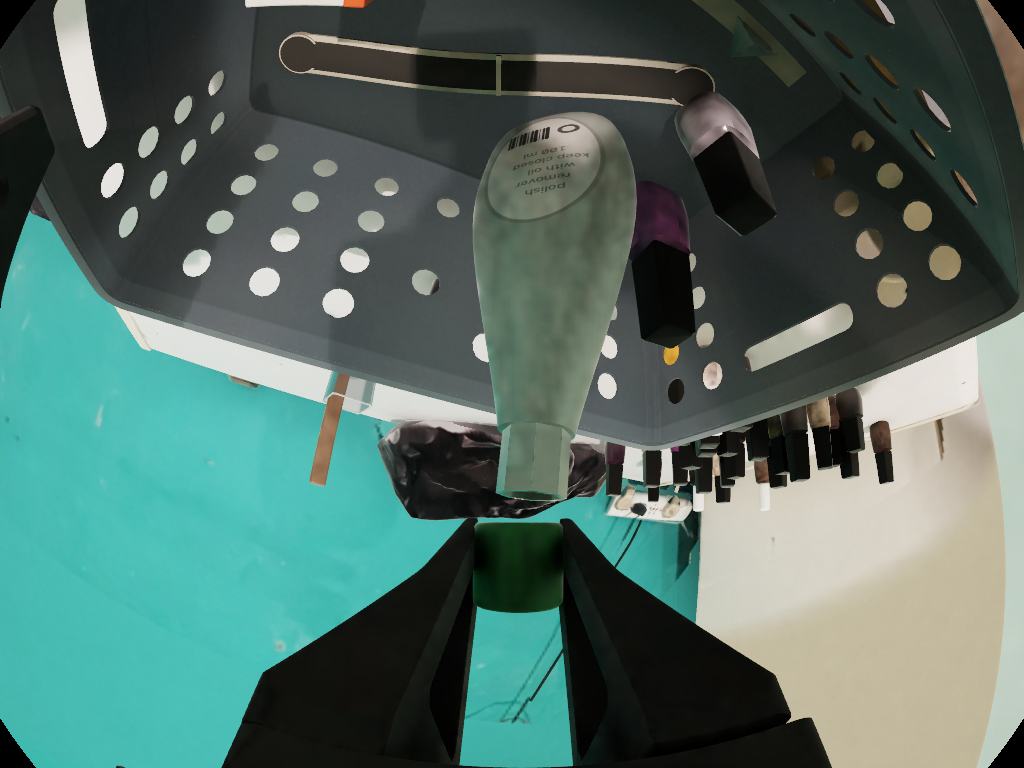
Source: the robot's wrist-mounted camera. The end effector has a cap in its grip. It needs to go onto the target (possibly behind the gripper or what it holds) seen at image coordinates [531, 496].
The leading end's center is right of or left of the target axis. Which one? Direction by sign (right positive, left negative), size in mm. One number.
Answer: -3
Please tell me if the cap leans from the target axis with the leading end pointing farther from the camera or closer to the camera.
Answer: Closer
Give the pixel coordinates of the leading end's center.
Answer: (518, 522)
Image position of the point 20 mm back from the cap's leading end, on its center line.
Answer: (517, 598)
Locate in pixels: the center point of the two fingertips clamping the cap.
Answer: (518, 535)
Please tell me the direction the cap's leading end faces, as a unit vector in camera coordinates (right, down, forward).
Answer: [0.01, -0.95, 0.33]
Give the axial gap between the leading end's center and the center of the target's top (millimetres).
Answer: 7 mm
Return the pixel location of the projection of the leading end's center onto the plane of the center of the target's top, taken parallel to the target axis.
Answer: (521, 496)
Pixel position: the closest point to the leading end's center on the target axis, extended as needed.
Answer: (528, 522)
